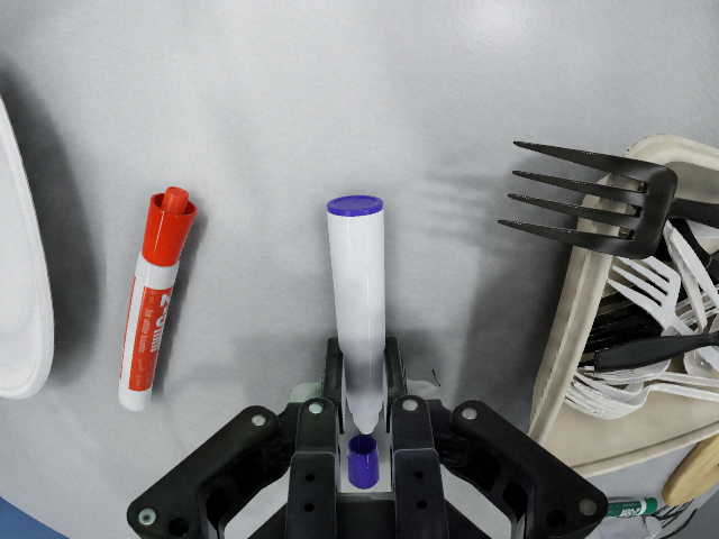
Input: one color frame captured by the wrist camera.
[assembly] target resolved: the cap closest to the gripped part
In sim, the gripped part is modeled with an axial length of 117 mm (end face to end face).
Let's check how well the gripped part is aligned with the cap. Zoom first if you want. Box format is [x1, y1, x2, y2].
[310, 380, 430, 500]
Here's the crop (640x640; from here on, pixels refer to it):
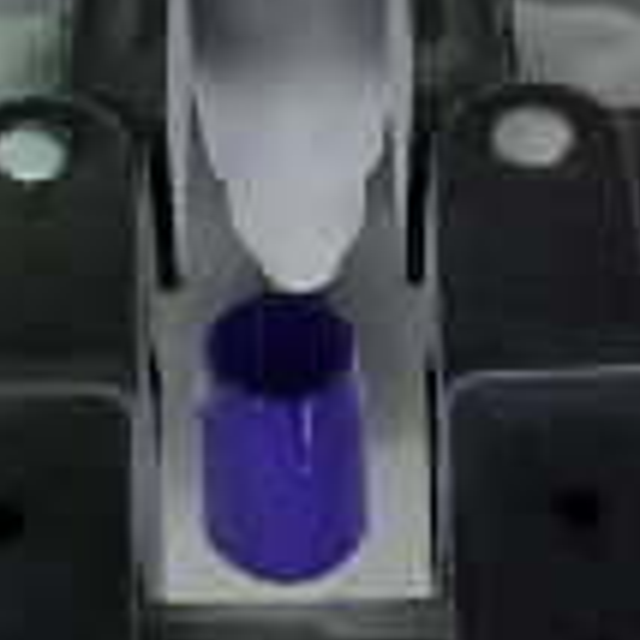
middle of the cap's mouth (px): (279, 347)
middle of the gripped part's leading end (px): (307, 302)
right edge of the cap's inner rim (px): (344, 344)
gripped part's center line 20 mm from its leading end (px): (300, 163)
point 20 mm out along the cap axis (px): (274, 211)
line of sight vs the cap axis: 39 deg
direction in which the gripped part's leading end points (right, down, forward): [0.05, 0.90, 0.44]
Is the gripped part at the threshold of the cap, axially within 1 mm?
no
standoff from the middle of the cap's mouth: 7 mm
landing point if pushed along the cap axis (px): (308, 347)
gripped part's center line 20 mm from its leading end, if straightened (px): (304, 159)
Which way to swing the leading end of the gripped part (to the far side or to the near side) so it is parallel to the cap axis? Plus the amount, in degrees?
1 deg to the near side
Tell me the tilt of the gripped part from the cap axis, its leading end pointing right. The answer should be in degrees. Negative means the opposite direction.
1
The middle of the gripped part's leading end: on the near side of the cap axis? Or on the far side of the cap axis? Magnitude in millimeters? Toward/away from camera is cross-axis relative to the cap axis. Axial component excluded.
0 mm
